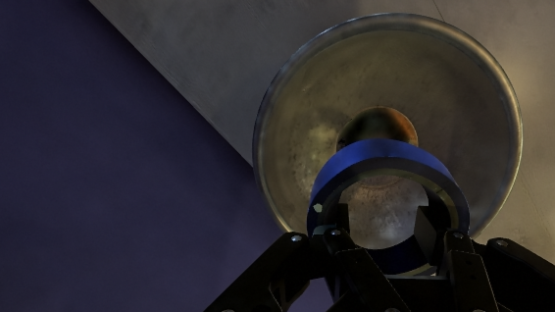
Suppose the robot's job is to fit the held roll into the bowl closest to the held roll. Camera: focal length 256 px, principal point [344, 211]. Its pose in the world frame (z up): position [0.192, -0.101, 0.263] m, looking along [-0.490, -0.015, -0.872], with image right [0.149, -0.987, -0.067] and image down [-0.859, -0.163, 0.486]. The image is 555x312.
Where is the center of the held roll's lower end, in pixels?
[381, 209]
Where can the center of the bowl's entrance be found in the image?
[380, 176]
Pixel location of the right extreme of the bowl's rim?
[513, 155]
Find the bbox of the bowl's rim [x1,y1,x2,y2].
[258, 25, 513, 270]
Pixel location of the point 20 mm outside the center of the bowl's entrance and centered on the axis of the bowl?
[381, 186]
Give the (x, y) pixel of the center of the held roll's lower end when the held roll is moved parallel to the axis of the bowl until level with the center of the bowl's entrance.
[378, 188]
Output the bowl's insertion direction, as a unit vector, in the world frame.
[0.00, 0.00, -1.00]
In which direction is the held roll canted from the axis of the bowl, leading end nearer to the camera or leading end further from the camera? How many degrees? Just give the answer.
nearer, 5°
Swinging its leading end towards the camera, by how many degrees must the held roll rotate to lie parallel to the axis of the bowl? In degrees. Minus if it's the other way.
-5
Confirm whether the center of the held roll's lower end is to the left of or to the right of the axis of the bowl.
left
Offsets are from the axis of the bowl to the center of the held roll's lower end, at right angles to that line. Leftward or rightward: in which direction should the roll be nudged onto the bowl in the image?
Rightward
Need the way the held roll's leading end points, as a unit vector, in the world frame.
[0.08, 0.02, -1.00]
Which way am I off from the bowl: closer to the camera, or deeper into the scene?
Deeper into the scene.
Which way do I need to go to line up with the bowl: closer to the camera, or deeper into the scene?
Closer to the camera.
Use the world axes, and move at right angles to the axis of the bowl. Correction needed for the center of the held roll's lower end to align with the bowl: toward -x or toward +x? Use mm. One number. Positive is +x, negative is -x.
+10
